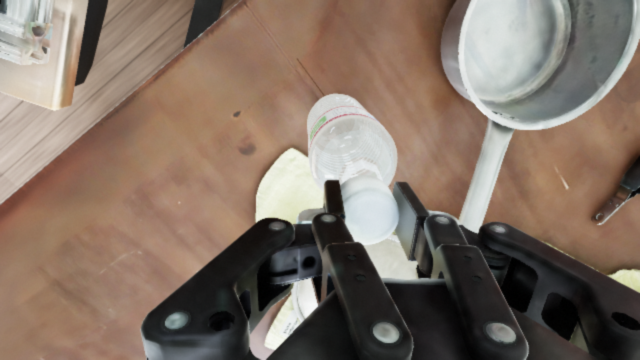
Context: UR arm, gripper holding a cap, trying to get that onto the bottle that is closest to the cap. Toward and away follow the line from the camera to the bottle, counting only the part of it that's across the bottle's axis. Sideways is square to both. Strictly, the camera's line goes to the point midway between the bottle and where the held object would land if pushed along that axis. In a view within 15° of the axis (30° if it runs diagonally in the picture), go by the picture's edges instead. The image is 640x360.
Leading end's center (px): (362, 202)
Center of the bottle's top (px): (364, 185)
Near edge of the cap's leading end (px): (351, 177)
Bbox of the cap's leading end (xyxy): [332, 174, 392, 229]
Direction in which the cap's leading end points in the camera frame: [-0.04, -0.36, 0.93]
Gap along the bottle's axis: 36 mm
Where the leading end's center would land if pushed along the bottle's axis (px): (352, 177)
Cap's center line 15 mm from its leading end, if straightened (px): (367, 216)

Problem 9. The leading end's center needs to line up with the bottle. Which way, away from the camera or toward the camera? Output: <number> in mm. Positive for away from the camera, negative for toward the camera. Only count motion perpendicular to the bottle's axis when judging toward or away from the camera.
8

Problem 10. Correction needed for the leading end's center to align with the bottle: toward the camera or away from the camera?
Away
